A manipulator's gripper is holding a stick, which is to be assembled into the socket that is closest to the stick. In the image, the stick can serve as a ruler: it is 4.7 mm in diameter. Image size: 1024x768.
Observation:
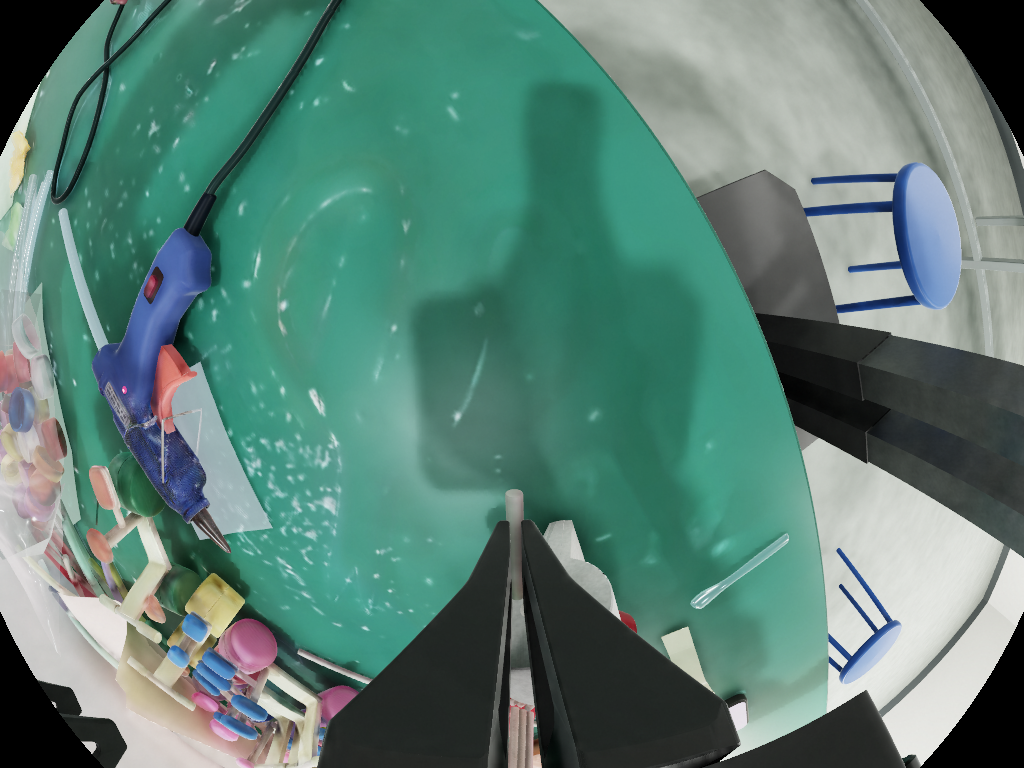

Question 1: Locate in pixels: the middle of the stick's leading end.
[517, 595]
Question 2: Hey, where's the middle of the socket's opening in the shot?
[536, 606]
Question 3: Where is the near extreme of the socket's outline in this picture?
[541, 616]
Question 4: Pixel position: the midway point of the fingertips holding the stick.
[515, 535]
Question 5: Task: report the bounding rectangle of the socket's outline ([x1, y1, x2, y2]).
[520, 594, 552, 618]
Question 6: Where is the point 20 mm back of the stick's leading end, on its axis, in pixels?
[515, 546]
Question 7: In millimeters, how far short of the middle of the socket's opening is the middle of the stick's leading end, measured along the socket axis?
8.7 mm
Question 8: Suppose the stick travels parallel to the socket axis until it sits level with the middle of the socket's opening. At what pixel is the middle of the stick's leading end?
[525, 613]
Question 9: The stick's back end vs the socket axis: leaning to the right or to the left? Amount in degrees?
16 degrees right
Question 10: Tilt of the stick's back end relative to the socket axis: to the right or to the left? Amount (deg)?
16 degrees right
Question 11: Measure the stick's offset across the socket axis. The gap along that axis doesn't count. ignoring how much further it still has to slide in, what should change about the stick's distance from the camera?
make it farther
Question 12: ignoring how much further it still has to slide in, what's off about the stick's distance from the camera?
it's too close
